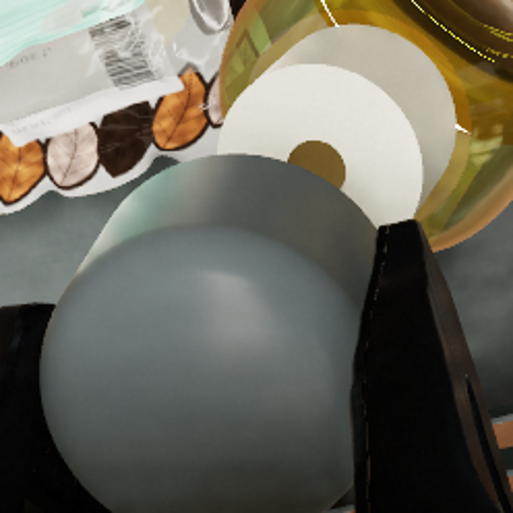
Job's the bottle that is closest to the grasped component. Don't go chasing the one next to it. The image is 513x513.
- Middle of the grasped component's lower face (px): (244, 302)
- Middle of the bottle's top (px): (315, 169)
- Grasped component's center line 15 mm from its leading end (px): (218, 366)
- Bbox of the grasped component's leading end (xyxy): [90, 153, 400, 442]
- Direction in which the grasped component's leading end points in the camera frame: [0.11, -0.27, 0.96]
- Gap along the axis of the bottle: 33.3 mm
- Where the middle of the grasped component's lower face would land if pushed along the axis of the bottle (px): (324, 202)

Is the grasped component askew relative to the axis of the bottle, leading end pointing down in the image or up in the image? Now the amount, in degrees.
Up, 1°

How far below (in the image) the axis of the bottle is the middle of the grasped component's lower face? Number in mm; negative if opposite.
4.3

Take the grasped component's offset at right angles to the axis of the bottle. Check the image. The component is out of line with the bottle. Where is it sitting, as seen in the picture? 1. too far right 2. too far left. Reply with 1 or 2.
1

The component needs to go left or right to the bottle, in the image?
Left
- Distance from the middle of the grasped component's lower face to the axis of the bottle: 4.5 mm
